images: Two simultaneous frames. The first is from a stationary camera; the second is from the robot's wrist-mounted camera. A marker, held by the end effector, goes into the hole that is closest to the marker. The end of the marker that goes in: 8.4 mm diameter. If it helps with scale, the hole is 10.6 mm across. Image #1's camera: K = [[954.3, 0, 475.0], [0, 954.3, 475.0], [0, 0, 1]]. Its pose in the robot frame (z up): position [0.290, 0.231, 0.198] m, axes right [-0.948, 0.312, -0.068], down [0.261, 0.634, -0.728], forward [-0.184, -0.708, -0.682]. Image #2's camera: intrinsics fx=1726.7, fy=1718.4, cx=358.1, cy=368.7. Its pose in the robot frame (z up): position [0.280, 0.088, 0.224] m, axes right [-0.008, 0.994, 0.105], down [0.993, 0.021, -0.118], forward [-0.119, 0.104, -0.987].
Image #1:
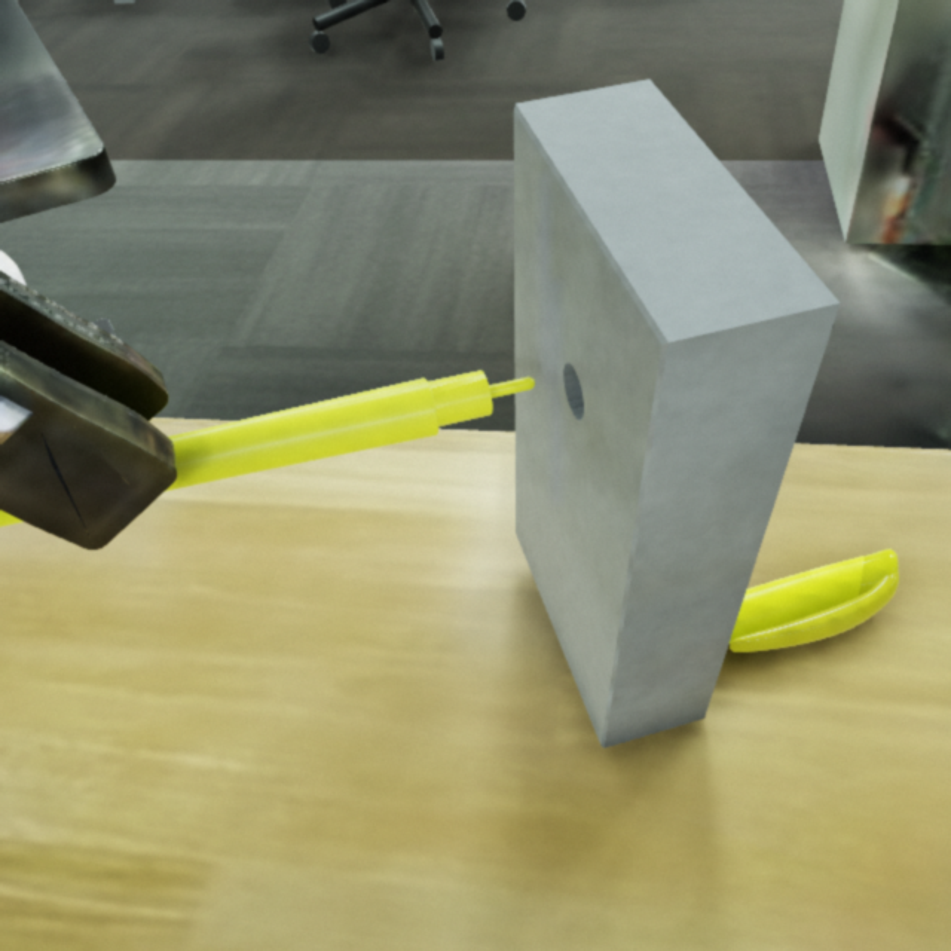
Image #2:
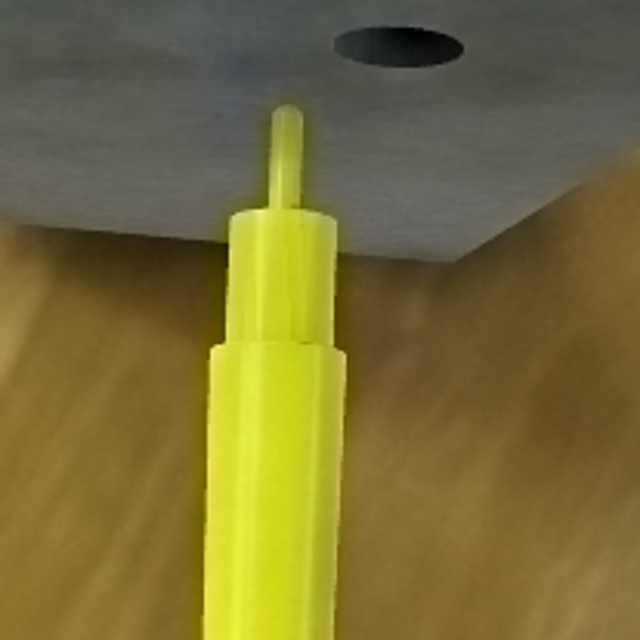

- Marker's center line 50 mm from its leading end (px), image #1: [269, 439]
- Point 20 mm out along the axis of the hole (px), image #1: [467, 416]
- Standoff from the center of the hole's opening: 4.7 mm
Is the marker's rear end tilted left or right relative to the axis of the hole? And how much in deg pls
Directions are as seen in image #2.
Right, 1°
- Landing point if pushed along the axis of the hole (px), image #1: [558, 376]
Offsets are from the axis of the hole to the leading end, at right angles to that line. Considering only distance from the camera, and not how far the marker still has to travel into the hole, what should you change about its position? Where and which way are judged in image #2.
Move it closer to the camera
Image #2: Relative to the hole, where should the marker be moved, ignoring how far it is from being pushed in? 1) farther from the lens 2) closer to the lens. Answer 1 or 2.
2
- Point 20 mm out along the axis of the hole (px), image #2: [386, 292]
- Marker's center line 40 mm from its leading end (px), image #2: [270, 602]
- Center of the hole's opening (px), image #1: [573, 391]
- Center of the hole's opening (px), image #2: [397, 47]
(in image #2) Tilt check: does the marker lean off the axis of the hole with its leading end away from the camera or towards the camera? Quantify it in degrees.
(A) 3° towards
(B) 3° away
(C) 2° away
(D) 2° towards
C
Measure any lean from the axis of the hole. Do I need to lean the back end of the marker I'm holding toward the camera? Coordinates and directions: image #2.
No.
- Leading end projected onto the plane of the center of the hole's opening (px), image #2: [290, 49]
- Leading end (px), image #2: [287, 105]
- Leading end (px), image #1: [534, 382]
